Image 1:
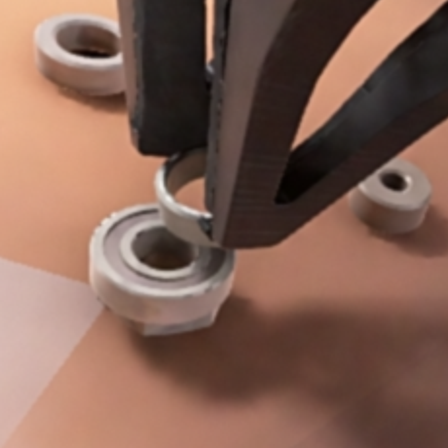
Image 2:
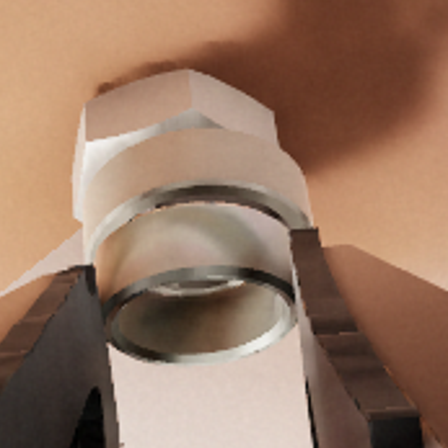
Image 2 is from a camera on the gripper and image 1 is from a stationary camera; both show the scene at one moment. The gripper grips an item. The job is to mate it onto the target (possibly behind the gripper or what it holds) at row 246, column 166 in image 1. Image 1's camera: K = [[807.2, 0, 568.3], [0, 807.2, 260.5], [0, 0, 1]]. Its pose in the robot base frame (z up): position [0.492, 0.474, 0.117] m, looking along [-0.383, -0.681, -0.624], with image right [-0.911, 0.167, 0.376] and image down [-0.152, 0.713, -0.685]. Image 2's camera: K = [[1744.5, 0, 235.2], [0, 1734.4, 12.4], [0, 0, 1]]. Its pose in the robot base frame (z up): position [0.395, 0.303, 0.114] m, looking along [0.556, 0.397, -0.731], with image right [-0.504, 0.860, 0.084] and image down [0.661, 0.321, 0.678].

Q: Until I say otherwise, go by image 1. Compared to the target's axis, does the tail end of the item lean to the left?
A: Yes
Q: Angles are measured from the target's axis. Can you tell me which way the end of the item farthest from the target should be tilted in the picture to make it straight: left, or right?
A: Right
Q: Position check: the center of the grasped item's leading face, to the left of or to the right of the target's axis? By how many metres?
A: 0.007 m right
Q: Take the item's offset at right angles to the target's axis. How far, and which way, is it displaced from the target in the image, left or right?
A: 7 mm right
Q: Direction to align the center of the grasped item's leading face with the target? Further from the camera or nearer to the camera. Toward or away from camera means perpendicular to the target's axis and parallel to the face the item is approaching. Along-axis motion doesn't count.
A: Nearer
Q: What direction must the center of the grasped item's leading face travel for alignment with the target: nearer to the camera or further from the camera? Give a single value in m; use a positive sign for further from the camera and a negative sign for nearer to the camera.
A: -0.005
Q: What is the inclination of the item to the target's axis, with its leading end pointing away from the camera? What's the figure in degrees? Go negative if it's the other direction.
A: 5
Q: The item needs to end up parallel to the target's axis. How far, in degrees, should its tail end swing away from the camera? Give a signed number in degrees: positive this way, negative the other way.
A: 5
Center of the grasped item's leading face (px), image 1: [218, 208]
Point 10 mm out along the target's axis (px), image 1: [170, 202]
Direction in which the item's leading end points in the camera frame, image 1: [-0.26, 0.63, 0.73]
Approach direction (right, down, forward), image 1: [-0.38, 0.68, 0.62]
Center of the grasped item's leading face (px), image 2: [194, 251]
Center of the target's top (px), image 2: [201, 260]
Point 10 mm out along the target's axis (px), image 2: [209, 347]
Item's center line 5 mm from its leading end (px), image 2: [199, 302]
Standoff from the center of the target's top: 0.006 m
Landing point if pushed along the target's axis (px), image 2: [190, 202]
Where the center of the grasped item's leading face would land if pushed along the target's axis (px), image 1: [214, 232]
